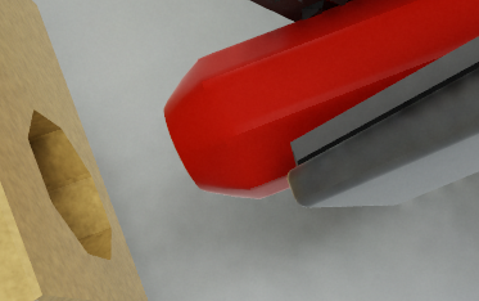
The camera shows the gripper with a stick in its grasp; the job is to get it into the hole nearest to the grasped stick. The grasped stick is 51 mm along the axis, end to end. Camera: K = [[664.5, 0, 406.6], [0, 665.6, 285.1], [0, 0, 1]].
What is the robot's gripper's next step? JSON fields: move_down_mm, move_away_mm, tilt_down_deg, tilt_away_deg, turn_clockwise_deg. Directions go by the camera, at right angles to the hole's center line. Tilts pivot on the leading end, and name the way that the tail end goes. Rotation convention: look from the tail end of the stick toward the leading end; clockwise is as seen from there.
{"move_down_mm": 0.0, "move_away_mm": 0.1, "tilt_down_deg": 2, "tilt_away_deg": 3, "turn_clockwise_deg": 0}
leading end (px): (183, 149)
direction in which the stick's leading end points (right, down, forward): [-0.93, 0.37, -0.05]
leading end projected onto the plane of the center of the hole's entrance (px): (73, 188)
